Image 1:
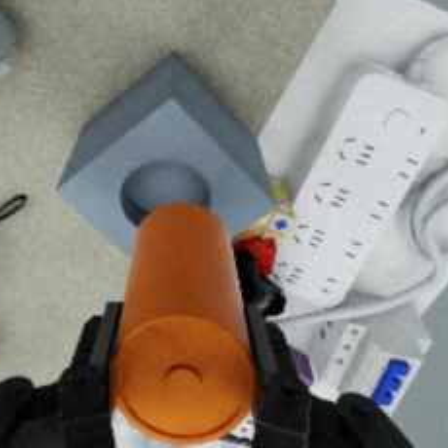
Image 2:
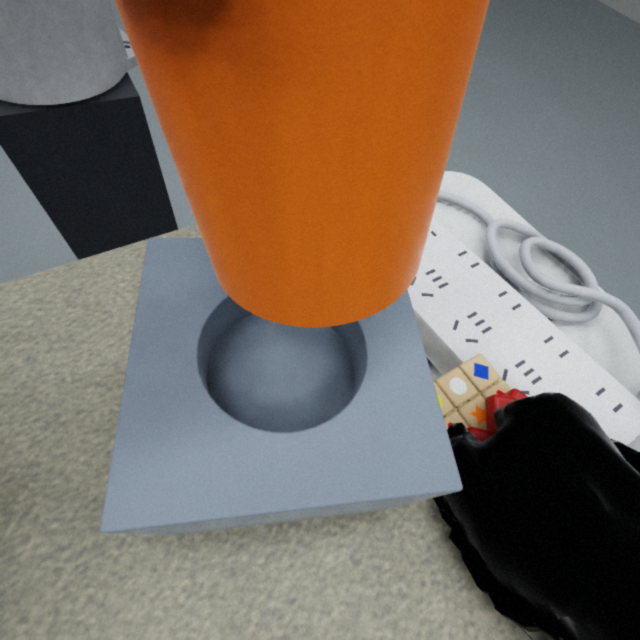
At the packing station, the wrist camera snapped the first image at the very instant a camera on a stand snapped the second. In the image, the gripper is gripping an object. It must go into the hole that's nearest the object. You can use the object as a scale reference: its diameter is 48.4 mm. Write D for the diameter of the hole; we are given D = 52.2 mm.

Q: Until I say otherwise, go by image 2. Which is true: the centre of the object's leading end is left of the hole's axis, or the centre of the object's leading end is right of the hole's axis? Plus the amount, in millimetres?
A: 5.0 mm right

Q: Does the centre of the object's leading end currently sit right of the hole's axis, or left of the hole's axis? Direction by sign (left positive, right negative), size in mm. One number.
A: -5.0
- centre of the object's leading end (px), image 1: [182, 247]
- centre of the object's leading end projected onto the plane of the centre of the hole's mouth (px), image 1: [182, 200]
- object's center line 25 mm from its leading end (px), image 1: [182, 278]
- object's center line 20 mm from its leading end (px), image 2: [312, 167]
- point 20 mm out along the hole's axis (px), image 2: [287, 313]
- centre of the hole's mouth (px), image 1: [165, 199]
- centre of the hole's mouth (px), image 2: [284, 346]

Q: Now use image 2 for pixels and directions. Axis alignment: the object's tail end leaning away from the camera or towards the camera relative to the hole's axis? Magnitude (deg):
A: 5 deg away
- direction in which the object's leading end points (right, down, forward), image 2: [0.03, 0.60, 0.80]
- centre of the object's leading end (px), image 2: [316, 246]
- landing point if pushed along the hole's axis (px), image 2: [303, 325]

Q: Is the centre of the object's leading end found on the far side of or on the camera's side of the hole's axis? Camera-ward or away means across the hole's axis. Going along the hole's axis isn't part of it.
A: far side

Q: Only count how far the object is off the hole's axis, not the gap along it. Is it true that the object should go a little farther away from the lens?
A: No

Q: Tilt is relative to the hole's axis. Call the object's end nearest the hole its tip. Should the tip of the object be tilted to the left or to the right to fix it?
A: The tip should be tilted to the left.
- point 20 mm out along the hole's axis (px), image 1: [164, 222]
